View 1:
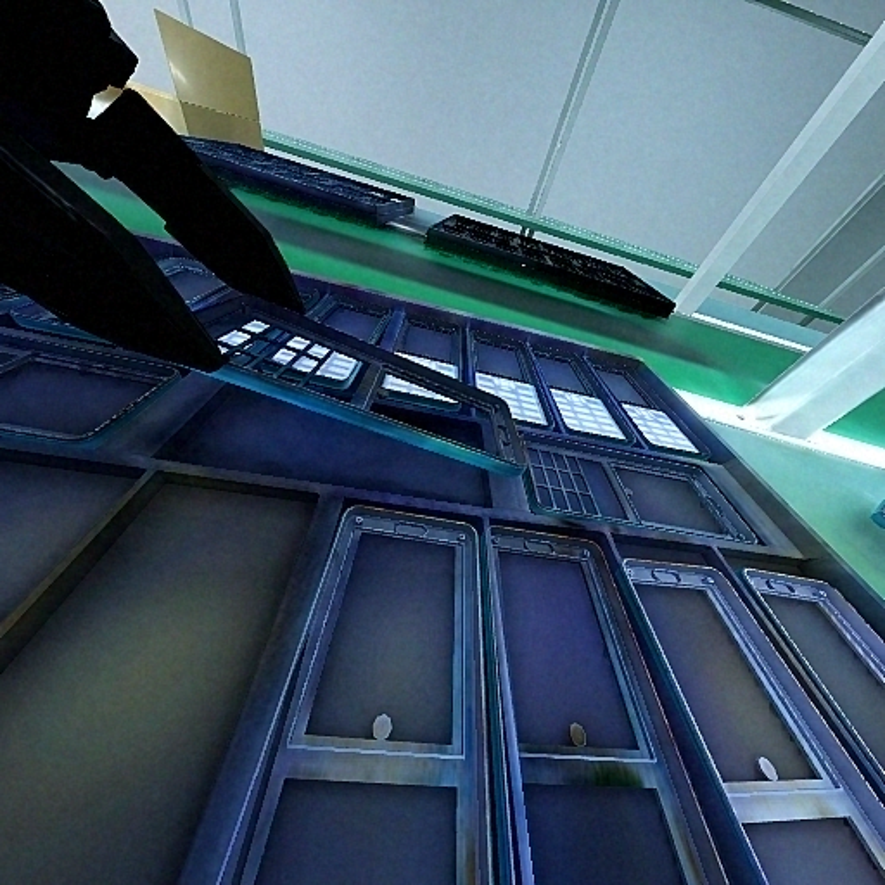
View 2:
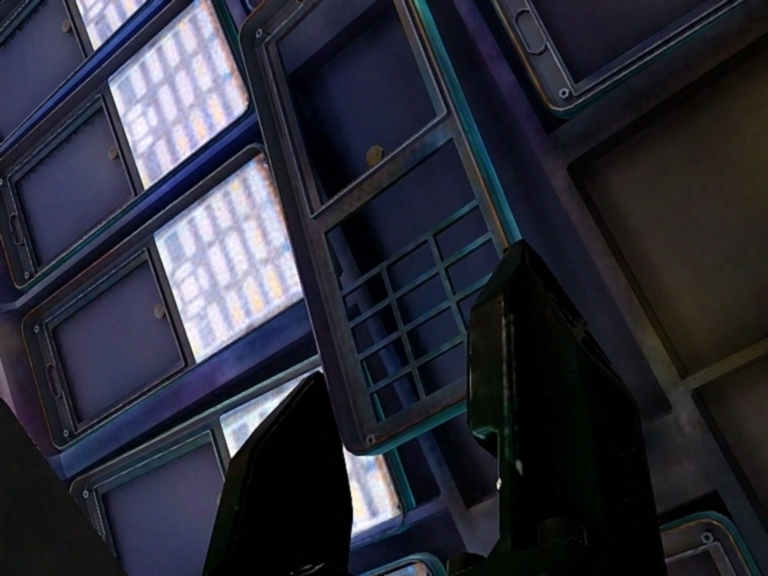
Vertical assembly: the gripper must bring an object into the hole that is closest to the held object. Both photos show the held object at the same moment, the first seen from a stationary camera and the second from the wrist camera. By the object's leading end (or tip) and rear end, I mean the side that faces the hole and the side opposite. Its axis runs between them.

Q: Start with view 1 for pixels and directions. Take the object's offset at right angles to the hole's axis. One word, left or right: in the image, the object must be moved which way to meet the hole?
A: left

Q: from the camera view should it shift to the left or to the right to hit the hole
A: to the left

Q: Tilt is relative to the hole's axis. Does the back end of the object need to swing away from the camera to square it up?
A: No

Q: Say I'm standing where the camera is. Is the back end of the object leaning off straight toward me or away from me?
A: Away

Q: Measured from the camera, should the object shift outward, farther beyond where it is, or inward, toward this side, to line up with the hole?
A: Outward

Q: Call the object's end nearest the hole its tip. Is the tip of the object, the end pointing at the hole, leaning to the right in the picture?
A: No

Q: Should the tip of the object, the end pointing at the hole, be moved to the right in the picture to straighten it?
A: Yes

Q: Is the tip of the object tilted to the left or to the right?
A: The tip is tilted to the left.
